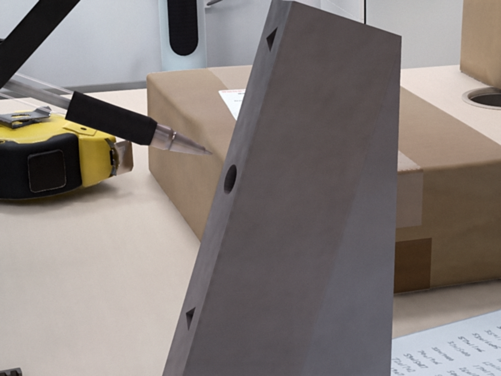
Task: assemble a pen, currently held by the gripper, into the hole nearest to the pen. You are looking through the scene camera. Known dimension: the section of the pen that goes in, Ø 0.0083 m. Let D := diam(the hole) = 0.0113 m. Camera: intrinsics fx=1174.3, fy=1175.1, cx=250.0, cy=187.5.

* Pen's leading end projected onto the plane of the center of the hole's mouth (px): (237, 161)
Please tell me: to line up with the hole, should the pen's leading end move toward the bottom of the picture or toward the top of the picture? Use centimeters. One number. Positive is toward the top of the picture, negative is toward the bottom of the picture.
-0.71
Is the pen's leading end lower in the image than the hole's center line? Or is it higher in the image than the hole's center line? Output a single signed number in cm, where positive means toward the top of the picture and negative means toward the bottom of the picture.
0.71
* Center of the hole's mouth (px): (230, 179)
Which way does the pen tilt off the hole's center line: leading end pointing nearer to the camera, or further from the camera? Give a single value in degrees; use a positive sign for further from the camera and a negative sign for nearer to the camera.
-12
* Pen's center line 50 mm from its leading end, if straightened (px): (77, 118)
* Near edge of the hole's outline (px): (235, 181)
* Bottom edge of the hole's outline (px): (226, 194)
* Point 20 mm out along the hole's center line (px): (178, 166)
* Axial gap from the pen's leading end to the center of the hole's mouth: 1.00 cm
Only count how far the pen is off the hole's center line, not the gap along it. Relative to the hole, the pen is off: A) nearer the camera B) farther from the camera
A
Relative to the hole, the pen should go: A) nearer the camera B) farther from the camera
B
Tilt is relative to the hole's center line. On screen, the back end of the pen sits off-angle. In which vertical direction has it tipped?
Up
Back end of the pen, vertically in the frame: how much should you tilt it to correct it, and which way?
4°, down
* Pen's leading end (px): (212, 154)
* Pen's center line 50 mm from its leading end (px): (77, 107)
